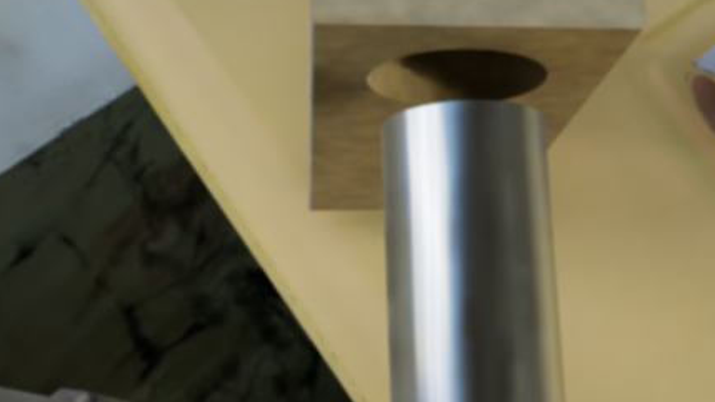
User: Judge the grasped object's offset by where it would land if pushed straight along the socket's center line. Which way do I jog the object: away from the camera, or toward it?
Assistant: away
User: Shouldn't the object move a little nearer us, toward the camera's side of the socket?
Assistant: No
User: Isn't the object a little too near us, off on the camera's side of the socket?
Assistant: Yes
